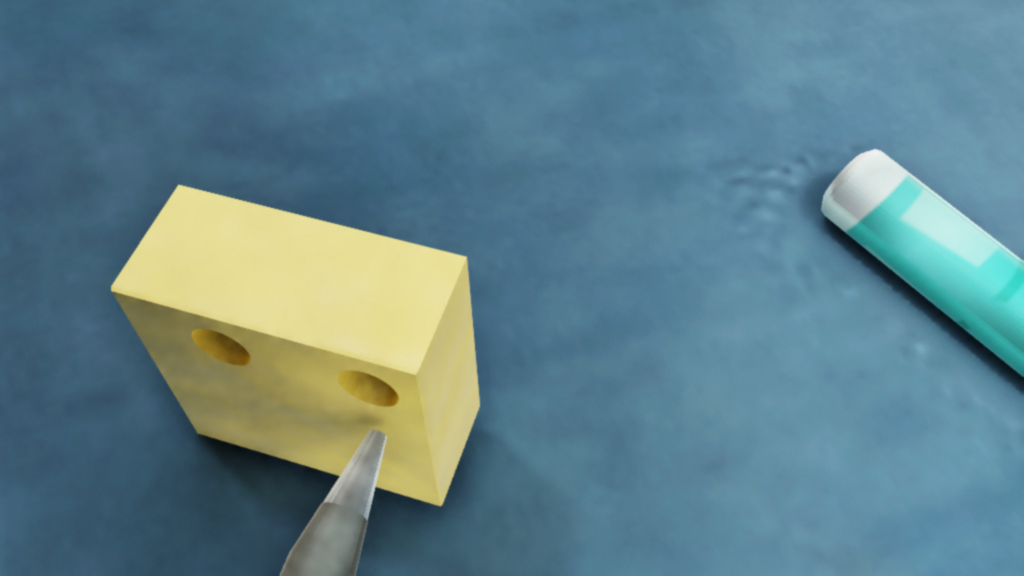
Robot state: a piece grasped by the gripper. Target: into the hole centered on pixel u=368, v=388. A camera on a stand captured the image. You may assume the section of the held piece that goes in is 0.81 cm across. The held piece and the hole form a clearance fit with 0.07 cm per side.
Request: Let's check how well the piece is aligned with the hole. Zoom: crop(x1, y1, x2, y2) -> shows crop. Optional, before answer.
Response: crop(230, 306, 500, 576)
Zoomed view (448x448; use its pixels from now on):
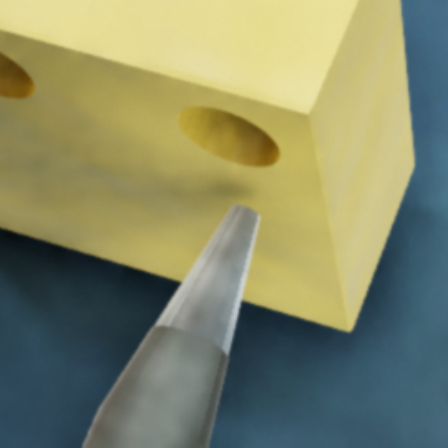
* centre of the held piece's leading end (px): (245, 212)
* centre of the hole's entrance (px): (229, 137)
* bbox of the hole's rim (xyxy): [177, 106, 280, 166]
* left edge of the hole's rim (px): (178, 115)
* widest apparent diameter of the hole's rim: 110 px
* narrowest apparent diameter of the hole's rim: 45 px
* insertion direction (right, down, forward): [0.30, -0.79, 0.54]
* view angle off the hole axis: 65.8 deg
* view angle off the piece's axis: 69.7 deg
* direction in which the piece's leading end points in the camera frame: [0.30, -0.80, 0.51]
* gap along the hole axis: 0.25 cm
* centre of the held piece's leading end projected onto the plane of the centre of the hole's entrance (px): (256, 188)
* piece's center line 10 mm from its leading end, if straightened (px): (202, 311)
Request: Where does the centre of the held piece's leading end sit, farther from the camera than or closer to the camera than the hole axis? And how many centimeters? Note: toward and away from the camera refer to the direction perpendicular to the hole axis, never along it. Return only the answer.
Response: 0.80 cm farther
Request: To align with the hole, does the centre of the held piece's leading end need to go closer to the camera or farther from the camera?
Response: closer
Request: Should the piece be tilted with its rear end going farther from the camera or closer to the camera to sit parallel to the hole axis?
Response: closer
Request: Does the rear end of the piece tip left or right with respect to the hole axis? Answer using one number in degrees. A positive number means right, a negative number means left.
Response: +0.5
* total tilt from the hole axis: 1.8 deg
